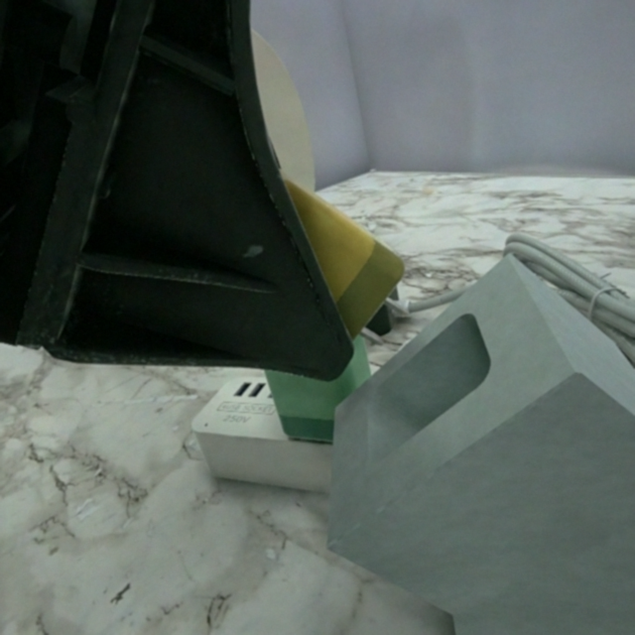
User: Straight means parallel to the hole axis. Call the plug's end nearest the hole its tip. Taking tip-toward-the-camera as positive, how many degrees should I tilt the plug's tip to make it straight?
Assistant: 11 degrees
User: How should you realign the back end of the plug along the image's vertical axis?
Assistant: Tilt it up
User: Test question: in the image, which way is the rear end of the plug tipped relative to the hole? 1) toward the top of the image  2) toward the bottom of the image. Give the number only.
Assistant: 2
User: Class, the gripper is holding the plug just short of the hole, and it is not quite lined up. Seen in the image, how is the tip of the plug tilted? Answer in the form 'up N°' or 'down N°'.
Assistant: up 5°
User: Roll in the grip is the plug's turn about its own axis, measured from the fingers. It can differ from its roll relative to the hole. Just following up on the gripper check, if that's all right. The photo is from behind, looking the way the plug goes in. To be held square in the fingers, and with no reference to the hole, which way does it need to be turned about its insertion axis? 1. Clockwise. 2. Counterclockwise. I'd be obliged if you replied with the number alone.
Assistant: 1
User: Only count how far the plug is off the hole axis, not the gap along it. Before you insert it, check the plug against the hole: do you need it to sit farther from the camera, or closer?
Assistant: Closer
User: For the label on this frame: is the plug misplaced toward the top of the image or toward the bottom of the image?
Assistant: Top
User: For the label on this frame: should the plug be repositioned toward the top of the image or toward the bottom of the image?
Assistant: Bottom
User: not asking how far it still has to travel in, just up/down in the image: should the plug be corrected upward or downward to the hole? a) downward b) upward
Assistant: a
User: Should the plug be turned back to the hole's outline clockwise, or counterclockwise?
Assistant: clockwise
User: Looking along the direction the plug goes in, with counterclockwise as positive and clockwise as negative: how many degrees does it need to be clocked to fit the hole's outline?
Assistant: -14°
